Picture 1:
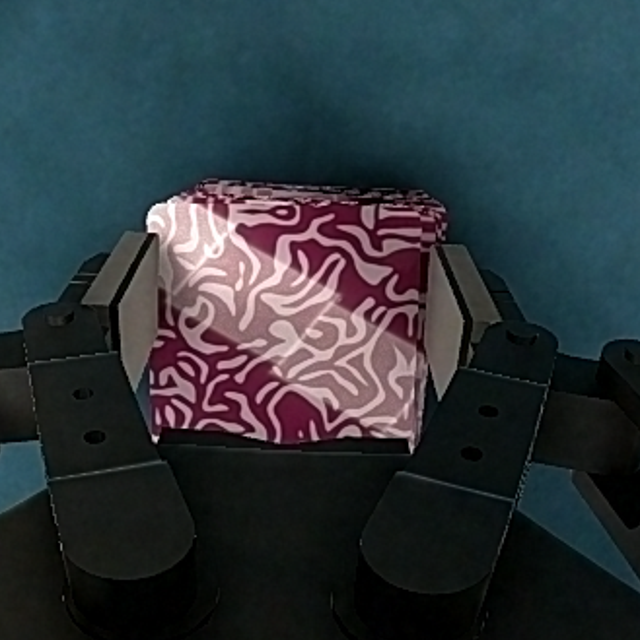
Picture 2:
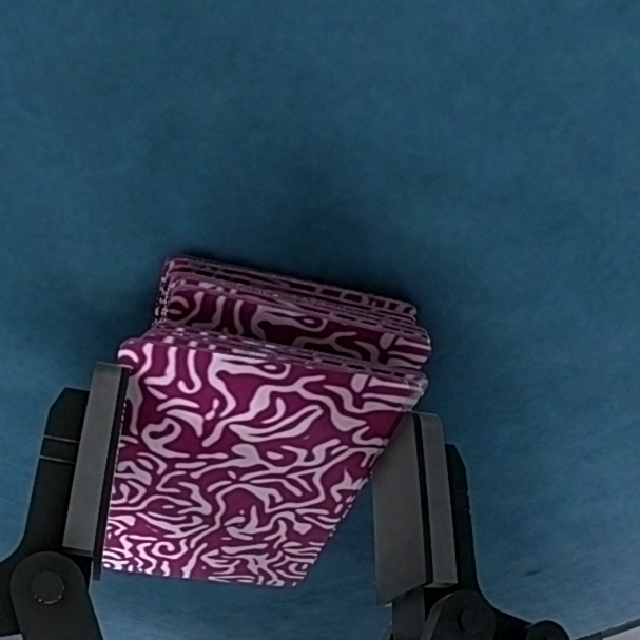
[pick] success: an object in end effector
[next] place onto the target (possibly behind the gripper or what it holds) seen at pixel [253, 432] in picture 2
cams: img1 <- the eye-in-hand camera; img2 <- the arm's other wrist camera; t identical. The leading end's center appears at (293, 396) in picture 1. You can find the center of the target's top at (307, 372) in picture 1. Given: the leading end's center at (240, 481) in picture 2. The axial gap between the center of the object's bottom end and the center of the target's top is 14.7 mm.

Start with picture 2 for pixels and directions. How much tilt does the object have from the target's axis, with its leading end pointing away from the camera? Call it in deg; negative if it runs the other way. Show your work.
If it were straight, the object would be seen about 60° from end-on
It's seen about 54° from end-on
Its tail end leans 60 - 54 = 6° towards the camera, so its leading end points away from the camera
Answer: 6
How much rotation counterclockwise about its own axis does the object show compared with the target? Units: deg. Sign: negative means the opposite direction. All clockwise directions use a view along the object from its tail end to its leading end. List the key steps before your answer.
Across its leading end, its midline runs from (118, 461) to (354, 495)
Matched to the target, that would run from (118, 460) to (354, 497)
So it's rolled about 1° counterclockwise
Answer: 1
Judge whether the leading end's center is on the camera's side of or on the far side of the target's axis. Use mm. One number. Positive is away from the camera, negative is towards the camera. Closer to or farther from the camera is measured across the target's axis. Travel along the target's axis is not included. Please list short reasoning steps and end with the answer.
Picture 2: leading end at (240, 481), target at (253, 432)
Picture 1: leading end at (293, 396), target at (307, 372)
Let g be the gap along the axis, d the offset away from picture 2's camera, and s the offset to the right in picture 2
s ≈ -2.6 mm
In picture 2 it looks 11.5 mm out along the axis: 0.83 g + 0.56 d + 0.01 s = 11.5
In picture 1 it looks 5.5 mm out along the axis: 0.41 g + 0.89 d - 0.18 s = 5.5
Solving: g = 14.6 mm, d = -1.1 mm
Answer: -1.1
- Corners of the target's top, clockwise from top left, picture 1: (193, 182), (450, 202), (402, 527), (183, 510)
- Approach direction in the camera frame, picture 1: [0.04, -0.20, 0.98]
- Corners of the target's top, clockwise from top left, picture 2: (171, 284), (438, 344), (303, 521), (119, 492)
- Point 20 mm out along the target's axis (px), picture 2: (251, 503)
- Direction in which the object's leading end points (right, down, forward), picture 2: [-0.02, -0.66, 0.75]
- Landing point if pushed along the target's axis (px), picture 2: (242, 429)
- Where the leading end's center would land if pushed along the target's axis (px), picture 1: (295, 369)
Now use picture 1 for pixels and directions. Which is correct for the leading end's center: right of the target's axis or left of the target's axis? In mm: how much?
2.8 mm left
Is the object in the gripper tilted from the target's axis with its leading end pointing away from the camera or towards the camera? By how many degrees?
7° away
